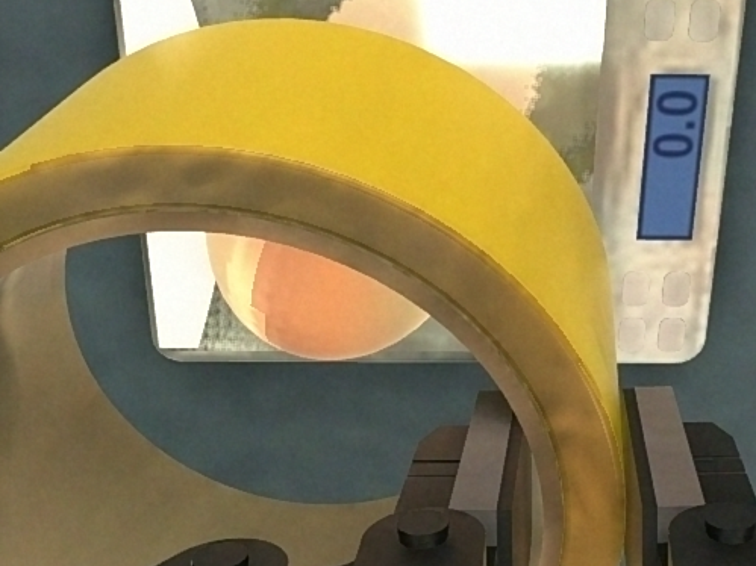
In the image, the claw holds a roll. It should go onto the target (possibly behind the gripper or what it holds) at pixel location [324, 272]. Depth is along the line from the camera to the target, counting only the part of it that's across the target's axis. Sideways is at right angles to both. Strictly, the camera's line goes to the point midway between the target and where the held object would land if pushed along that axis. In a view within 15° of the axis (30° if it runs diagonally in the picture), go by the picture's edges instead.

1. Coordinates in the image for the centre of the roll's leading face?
(309, 310)
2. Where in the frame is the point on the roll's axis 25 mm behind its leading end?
(273, 396)
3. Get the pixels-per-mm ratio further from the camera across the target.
5.1
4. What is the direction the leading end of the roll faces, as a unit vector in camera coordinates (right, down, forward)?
[-0.01, -0.38, 0.93]
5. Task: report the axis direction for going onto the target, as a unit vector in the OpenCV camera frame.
[-0.04, -0.41, 0.91]
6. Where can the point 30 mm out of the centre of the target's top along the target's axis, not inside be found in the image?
(289, 377)
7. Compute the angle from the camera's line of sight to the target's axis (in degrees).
32
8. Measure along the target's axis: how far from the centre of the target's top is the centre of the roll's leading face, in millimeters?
4 mm
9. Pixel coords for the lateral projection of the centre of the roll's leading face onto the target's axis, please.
(320, 284)
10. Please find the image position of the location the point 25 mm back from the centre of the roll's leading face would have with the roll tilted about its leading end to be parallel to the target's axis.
(279, 400)
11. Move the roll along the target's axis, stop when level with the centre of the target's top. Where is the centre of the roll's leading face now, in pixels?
(313, 298)
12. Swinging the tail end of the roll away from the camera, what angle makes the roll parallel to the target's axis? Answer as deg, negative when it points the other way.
1
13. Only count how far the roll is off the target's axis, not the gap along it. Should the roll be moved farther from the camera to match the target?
No
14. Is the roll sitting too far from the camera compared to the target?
Yes
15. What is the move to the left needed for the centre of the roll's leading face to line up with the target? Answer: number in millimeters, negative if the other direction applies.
0
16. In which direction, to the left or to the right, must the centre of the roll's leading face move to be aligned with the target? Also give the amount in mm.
0 mm
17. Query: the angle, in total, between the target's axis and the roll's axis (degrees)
3
